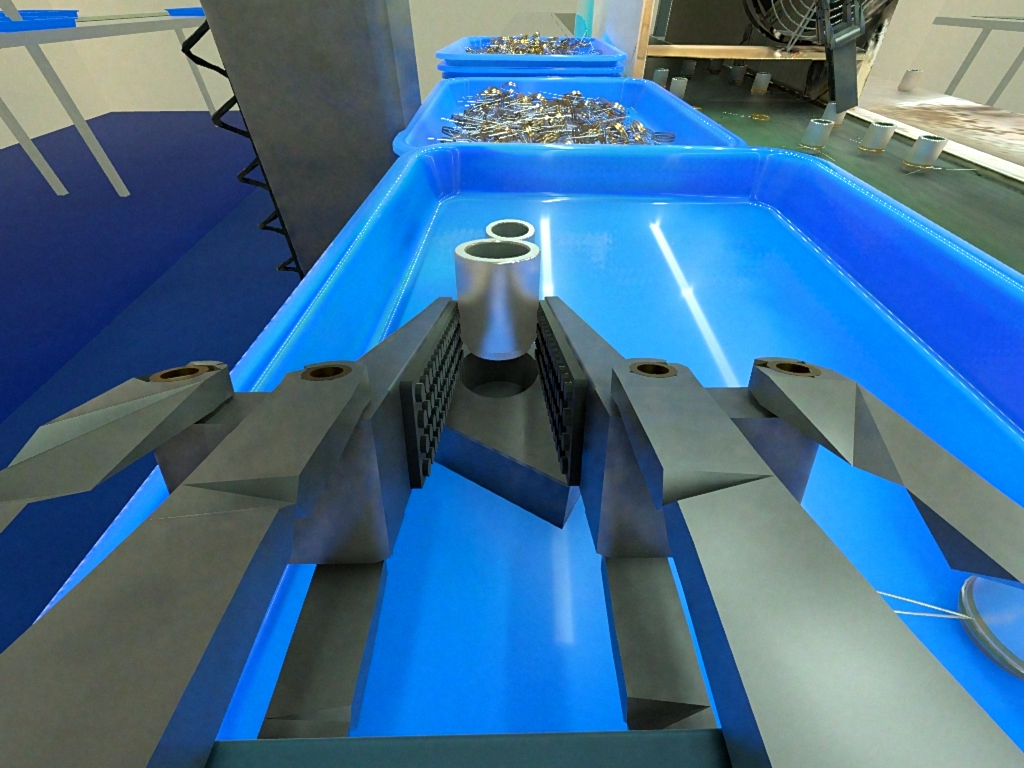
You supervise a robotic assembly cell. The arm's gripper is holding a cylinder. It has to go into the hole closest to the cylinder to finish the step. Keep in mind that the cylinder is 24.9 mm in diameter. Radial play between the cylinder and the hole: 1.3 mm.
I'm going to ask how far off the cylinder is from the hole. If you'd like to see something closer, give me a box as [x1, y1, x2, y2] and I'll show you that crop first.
[370, 210, 590, 430]
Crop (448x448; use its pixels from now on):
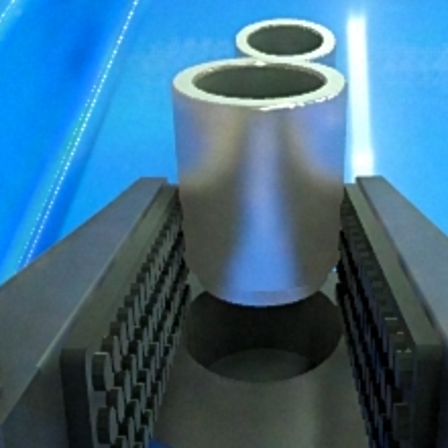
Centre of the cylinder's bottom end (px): (262, 274)
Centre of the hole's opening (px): (261, 324)
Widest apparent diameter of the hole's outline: 162 px
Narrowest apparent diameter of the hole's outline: 108 px
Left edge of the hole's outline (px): (179, 326)
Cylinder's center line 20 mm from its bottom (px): (260, 154)
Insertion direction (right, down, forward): [0.00, 0.72, 0.69]
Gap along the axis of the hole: 10.4 mm
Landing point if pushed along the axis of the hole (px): (263, 322)
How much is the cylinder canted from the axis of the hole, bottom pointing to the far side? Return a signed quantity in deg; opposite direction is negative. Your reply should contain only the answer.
-10
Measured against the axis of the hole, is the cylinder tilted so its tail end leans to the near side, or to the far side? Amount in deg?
10° to the far side
